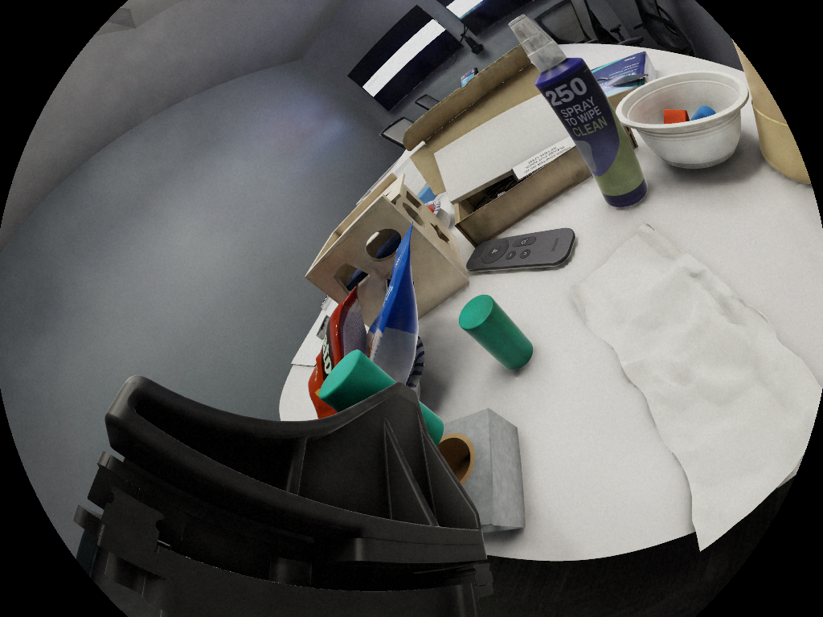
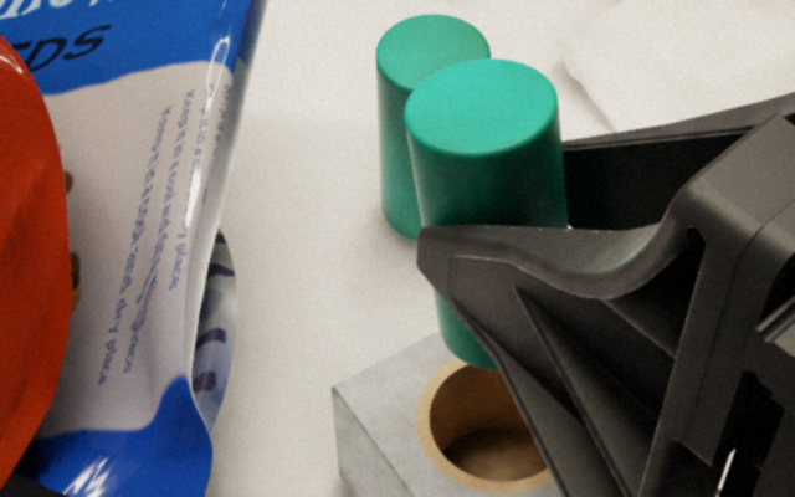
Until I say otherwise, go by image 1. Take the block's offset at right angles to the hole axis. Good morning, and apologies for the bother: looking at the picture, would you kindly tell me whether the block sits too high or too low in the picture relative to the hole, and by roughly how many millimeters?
Too high, by 7 mm

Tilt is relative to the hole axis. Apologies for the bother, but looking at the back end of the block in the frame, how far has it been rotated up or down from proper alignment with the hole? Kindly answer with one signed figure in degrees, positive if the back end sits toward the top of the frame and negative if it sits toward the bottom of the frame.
+8°

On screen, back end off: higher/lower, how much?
Higher, 8°

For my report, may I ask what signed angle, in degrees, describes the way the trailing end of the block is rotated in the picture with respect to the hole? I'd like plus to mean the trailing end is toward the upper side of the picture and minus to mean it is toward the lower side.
+8°

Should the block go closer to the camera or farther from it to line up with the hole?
Farther

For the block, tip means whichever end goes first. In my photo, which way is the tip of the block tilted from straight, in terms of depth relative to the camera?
Toward the camera

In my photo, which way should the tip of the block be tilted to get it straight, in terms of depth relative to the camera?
Away from the camera
